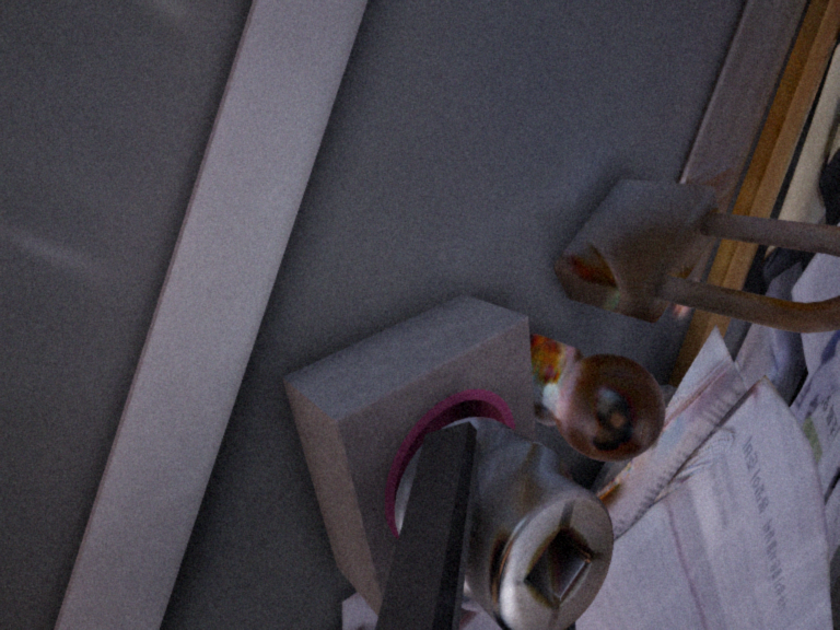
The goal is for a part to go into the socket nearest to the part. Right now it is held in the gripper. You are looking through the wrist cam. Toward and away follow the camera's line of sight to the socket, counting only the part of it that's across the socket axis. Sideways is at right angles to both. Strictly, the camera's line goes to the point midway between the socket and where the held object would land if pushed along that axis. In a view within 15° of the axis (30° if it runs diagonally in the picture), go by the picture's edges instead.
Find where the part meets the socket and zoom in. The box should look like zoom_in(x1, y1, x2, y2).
zoom_in(290, 260, 660, 630)
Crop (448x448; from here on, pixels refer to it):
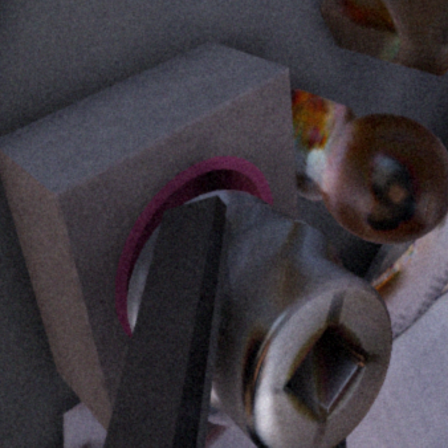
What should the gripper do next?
Tilt the part's rear end 11° away from the viewer, pivoting on its leading end. Shift the part 0.3 cm toward the top of the picture and 0.5 cm away from the viewer. Then slide it straight in.
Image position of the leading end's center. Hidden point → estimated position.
(209, 278)
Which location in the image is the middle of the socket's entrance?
(201, 254)
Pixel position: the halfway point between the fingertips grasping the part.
(258, 286)
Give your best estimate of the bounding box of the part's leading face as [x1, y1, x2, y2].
[124, 188, 283, 367]
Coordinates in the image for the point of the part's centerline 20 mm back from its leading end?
(264, 322)
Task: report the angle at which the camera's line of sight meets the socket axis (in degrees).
52°
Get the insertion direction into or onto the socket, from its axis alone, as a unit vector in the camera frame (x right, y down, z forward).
[-0.61, -0.26, 0.75]
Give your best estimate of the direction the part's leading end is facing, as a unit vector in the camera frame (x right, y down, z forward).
[-0.48, -0.16, 0.86]
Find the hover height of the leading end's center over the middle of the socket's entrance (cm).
1.0 cm
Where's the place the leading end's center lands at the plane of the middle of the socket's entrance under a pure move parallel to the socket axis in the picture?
(182, 258)
